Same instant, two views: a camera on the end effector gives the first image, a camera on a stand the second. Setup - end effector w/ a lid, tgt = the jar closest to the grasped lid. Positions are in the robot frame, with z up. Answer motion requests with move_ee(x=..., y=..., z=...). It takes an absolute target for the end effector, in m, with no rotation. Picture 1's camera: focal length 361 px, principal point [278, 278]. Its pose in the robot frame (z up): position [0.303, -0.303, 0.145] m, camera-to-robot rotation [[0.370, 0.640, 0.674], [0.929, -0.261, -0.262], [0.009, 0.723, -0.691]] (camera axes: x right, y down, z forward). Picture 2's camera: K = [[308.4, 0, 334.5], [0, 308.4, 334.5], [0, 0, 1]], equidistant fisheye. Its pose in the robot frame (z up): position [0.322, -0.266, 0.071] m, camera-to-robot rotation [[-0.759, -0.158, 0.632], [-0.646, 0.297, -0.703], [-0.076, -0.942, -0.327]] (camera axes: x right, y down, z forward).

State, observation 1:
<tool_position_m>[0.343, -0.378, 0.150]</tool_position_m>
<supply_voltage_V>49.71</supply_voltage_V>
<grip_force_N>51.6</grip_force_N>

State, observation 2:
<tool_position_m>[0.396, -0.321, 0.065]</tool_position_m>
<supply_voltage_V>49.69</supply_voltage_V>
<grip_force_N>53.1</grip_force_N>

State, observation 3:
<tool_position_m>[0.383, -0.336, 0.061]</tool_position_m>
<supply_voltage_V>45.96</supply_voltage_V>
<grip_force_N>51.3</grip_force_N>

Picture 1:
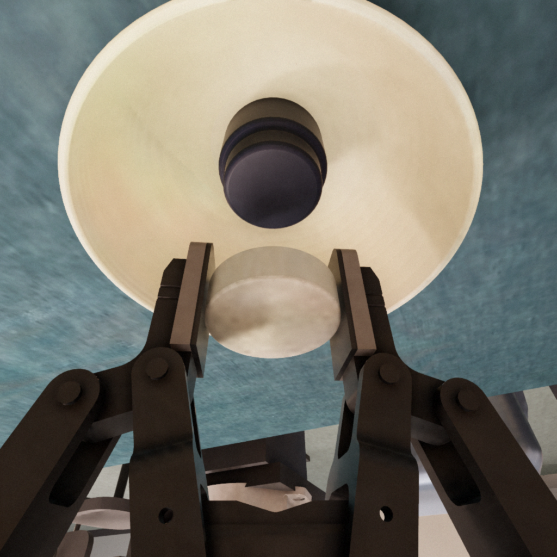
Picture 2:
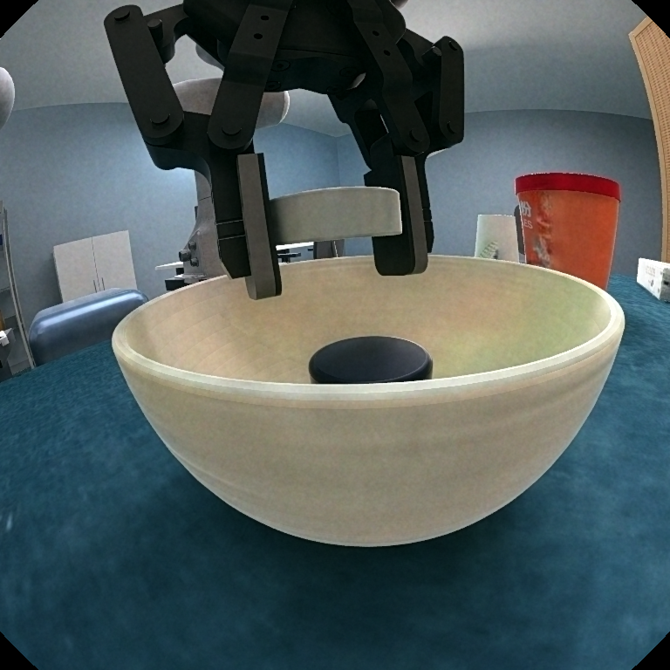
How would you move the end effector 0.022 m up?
move_ee(x=0.383, y=-0.336, z=0.083)

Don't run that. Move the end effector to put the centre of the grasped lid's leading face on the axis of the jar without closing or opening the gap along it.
move_ee(x=0.368, y=-0.330, z=0.061)
